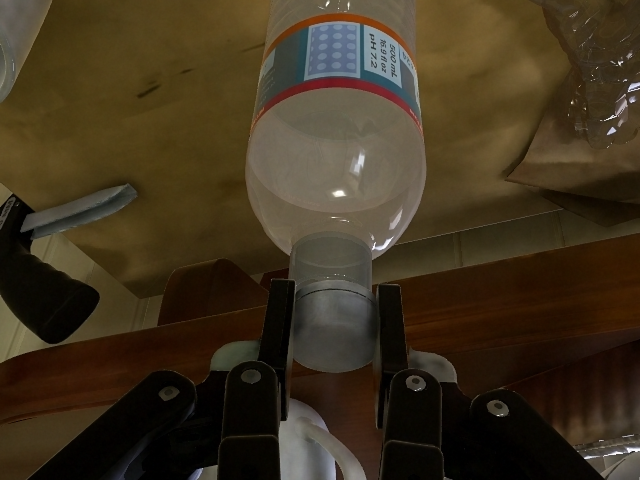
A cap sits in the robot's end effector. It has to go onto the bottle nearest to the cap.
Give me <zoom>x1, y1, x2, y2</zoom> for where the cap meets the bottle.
<zoom>230, 190, 410, 370</zoom>
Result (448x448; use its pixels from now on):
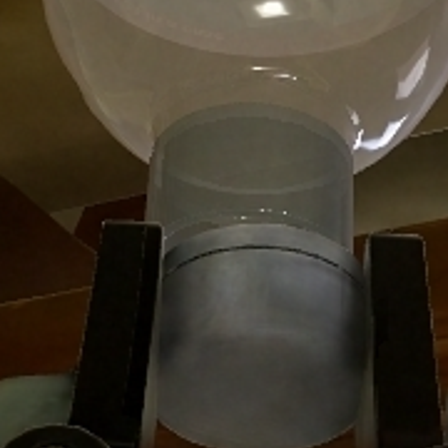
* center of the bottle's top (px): [247, 269]
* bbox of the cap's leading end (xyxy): [148, 221, 370, 355]
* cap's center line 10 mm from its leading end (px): [258, 360]
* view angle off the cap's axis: 52 degrees
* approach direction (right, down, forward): [0.05, -0.80, 0.60]
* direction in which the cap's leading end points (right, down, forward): [0.03, -0.73, 0.69]
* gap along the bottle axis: 4.7 mm
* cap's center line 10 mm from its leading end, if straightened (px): [256, 365]
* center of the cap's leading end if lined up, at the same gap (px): [245, 302]
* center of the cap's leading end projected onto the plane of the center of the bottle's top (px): [260, 258]

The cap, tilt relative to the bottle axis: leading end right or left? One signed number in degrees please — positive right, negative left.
-1

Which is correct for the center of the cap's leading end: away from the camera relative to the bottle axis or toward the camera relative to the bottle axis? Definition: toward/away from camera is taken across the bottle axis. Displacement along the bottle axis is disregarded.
toward

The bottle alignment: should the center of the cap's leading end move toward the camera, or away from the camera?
away

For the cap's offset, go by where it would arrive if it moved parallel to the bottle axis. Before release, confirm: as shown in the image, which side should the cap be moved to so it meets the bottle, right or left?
Left

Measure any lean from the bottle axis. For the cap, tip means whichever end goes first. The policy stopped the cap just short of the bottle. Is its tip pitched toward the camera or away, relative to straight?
Its tip is pitched away from the camera.

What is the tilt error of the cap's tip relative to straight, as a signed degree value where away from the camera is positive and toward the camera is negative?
+6°
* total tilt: 7 degrees
